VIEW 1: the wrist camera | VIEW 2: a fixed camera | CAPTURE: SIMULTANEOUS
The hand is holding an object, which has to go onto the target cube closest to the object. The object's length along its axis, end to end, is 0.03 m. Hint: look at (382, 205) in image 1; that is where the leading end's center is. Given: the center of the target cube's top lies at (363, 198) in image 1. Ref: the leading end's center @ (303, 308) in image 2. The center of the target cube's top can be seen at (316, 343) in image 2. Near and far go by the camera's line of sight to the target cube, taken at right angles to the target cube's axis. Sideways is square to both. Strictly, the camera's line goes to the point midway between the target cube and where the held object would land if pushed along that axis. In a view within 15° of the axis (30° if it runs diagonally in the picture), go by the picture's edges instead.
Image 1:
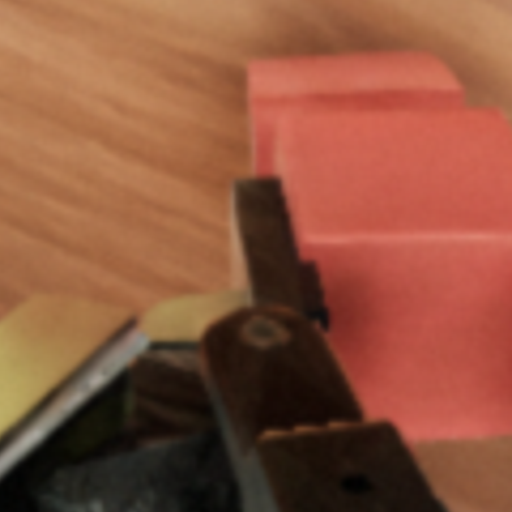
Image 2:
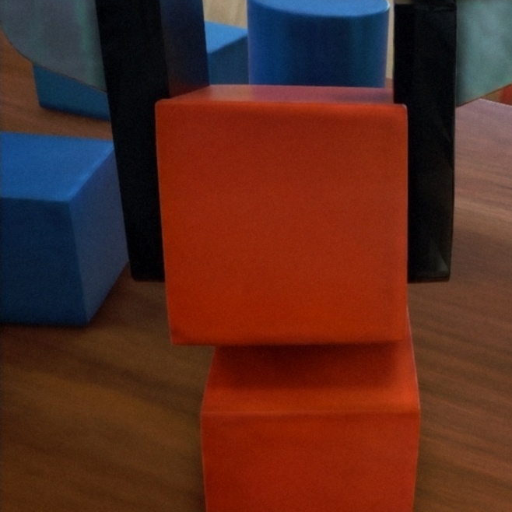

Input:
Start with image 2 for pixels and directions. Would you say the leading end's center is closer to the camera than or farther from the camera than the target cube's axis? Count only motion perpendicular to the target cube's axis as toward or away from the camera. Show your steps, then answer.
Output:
Image 2: leading end at (303, 308), target cube at (316, 343)
Image 1: leading end at (382, 205), target cube at (363, 198)
Let g be the gap along the axis, d the offset away from image 2's camera, and s the offset to the right in image 2
s ≈ -1.9 mm
In image 2 it looks 5.1 mm out along the axis: 0.8 g + 0.61 d + 0.01 s = 5.1
In image 1 it looks 1.8 mm out along the axis: 0.28 g + 0.92 d - 0.28 s = 1.8
Solving: g = 7.0 mm, d = -0.7 mm
So: closer
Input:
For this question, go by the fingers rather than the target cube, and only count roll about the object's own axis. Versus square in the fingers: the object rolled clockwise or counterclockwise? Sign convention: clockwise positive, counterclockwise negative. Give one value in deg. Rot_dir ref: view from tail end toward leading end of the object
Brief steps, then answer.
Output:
Across its leading end, its midline runs from (197, 309) to (406, 307)
Square in the fingers, that would run from (197, 309) to (406, 307)
So it's rolled about 0°
So: 0
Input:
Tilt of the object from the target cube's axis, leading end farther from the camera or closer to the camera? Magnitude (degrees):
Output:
16 degrees closer
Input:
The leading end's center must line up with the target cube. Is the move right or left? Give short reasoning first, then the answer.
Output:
Leading end at (303, 308), target cube at (316, 343)
Gap along the axis ≈ 6.9 mm
Pushed straight on, it lands at (303, 346)
Its miss has a component of 13.4 px left
Scale that way ≈ 6.99 px/mm
Offset = 13.4 / 6.99 = 1.9 mm
So: right
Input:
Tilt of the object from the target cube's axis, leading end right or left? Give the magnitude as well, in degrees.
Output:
2 degrees right
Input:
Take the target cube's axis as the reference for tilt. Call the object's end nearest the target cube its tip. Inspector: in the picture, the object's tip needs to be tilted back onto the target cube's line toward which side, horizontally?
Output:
Left
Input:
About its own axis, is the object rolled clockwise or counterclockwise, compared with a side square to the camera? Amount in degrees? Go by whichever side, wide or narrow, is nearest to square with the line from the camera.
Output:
7 degrees clockwise
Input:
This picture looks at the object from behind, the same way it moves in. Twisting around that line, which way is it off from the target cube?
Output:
Clockwise.
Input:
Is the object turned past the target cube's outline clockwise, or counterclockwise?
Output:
clockwise
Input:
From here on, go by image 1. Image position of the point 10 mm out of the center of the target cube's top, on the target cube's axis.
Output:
(371, 218)
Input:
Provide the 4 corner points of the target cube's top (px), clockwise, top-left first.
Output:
(250, 97), (465, 83), (469, 294), (262, 308)
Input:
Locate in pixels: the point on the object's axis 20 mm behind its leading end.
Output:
(409, 291)
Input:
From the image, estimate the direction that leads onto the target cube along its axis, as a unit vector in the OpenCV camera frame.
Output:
[0.07, -0.18, 0.98]
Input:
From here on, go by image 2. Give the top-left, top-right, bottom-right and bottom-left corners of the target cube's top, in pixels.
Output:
(226, 287), (407, 288), (422, 410), (197, 415)
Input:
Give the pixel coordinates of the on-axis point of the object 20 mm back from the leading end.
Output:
(299, 169)
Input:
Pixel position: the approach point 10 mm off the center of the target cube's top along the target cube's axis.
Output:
(317, 287)
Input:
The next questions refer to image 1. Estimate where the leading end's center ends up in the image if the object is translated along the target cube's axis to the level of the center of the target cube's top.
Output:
(377, 192)
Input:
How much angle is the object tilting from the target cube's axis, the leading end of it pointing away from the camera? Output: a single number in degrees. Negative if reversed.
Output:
-15
